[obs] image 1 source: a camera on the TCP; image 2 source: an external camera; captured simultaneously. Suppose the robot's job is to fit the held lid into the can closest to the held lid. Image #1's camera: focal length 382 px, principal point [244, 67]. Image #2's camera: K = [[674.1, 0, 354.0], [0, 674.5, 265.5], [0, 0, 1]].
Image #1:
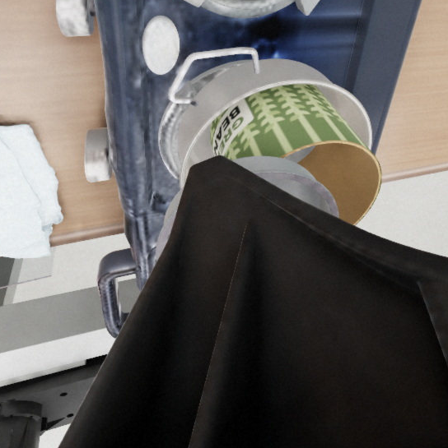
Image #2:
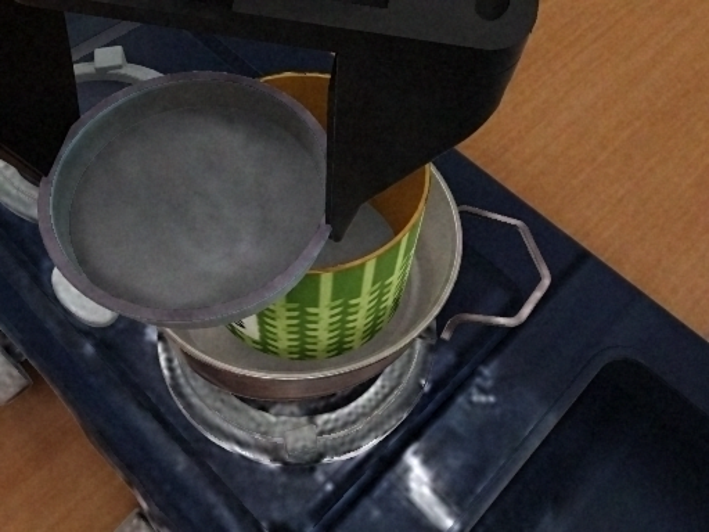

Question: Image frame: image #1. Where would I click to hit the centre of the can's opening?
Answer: [311, 202]
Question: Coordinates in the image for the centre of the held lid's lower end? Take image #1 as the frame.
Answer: [245, 217]
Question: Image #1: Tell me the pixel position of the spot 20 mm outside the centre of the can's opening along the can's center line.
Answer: [334, 245]
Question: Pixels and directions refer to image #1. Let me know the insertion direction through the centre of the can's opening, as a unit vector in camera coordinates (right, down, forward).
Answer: [-0.27, -0.47, 0.84]
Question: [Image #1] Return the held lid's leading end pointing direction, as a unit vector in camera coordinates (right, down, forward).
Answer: [-0.21, -0.48, 0.85]
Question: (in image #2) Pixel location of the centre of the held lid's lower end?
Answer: [200, 210]
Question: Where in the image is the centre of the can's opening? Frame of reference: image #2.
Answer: [305, 163]
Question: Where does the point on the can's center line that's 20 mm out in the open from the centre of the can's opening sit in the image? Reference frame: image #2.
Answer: [305, 107]
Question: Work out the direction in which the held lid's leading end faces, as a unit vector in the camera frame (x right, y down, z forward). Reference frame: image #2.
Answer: [-0.03, 0.46, 0.89]
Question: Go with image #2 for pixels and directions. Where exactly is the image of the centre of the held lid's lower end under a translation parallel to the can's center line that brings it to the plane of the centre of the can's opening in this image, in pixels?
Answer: [202, 220]
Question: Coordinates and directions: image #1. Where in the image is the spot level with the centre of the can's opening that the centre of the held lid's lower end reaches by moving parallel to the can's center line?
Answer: [242, 208]
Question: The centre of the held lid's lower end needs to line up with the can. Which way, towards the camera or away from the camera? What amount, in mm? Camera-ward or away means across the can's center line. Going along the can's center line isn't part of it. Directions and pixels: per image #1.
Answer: 14.9 mm away
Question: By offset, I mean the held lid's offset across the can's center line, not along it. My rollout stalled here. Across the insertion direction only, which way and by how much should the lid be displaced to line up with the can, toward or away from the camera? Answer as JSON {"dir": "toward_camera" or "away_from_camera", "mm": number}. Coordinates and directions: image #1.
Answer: {"dir": "away_from_camera", "mm": 14.9}
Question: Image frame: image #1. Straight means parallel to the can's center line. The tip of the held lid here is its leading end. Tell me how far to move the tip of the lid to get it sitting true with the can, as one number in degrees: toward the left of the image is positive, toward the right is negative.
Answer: 3°
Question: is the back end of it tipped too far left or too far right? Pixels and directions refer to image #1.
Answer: left
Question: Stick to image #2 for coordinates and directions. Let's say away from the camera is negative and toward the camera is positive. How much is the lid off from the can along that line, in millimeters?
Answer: +14.3 mm
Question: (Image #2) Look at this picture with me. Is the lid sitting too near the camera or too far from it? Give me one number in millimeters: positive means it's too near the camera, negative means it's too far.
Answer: +14.3 mm
